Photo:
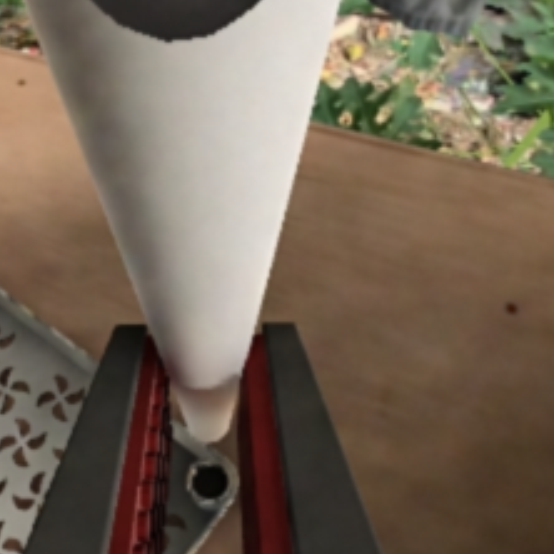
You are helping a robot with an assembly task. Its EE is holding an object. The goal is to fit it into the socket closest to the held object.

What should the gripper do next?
Swing the object's top 7 degrees toward the top of the picture, pivoting on its leading end. Shift the object 0.9 mm to the left and 12.0 mm toward the bottom of the picture. Then slide it straight in.
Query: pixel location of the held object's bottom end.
(208,421)
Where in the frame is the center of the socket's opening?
(209,480)
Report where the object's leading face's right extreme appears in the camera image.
(229,421)
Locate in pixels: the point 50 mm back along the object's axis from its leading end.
(206,386)
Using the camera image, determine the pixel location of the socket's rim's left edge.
(191,480)
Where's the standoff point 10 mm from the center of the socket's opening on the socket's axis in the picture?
(208,476)
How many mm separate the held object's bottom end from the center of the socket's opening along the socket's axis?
Unclear from nearly end-on: about 23 to 42 mm. A side view would help.
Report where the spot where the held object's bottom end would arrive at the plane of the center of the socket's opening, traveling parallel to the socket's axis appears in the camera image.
(211,445)
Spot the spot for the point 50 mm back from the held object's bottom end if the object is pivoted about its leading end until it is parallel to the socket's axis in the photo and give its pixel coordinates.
(199,357)
